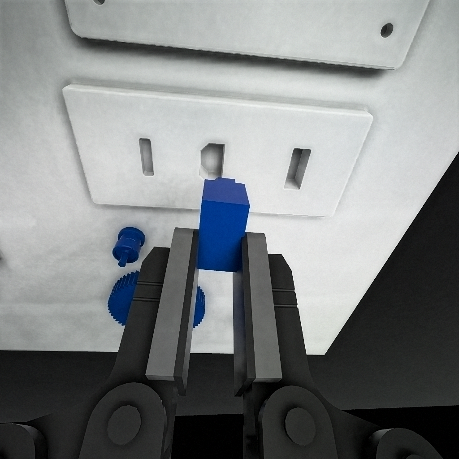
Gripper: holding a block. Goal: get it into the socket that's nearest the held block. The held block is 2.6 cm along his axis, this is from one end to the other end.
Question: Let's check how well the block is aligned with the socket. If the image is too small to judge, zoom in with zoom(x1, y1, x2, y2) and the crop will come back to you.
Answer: zoom(110, 100, 290, 280)
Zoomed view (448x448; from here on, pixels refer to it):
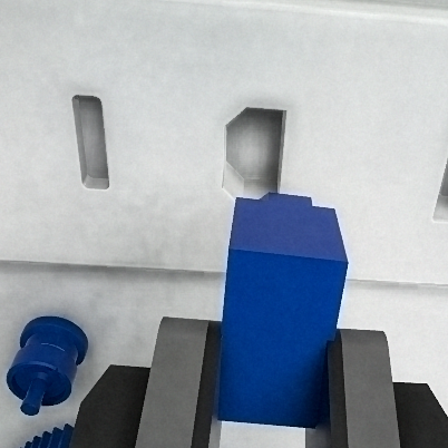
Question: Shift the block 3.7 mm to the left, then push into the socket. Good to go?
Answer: Not yet. Tilt the block's tail end 11 degrees away from the viewer, pivoting on its leading end. Then make that move, and guide it straight in.
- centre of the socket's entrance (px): [253, 161]
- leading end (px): [275, 250]
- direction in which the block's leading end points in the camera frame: [-0.03, -0.48, 0.88]
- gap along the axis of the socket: 27.5 mm
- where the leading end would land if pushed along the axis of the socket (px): [274, 161]
